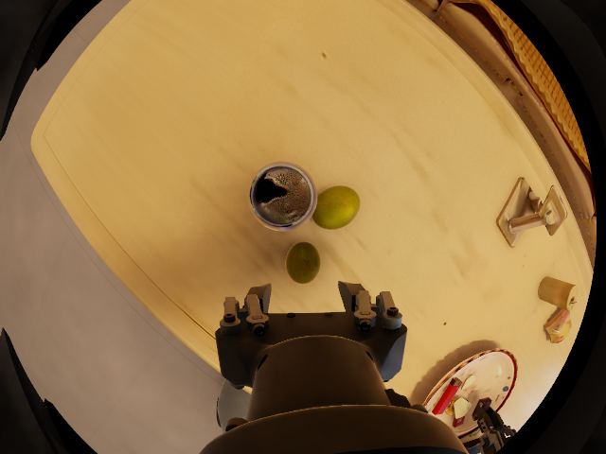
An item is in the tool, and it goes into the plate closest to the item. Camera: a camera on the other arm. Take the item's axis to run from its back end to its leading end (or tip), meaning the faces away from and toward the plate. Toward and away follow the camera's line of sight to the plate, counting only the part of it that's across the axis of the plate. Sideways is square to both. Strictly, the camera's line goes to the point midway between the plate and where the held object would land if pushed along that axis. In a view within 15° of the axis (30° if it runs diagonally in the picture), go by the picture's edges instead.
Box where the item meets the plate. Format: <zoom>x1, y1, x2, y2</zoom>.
<zoom>330, 234, 550, 454</zoom>
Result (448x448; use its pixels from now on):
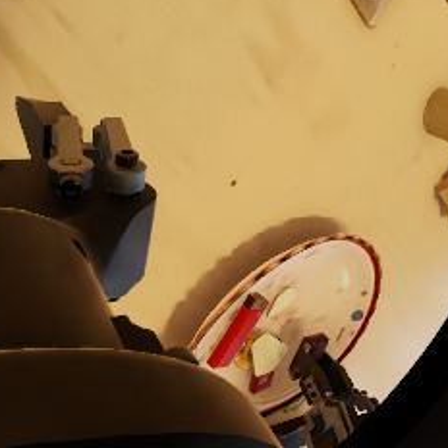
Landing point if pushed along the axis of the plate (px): (303, 349)
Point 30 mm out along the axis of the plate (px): (304, 361)

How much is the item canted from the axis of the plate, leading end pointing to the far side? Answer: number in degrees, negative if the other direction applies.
-0.2
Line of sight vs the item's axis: 59.3°
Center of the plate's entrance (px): (287, 342)
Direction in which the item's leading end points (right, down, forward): [-0.02, -0.09, 1.00]
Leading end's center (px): (305, 352)

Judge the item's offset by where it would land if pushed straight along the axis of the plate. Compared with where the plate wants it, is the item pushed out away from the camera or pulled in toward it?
Pushed out

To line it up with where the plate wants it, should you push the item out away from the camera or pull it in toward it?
Pull in
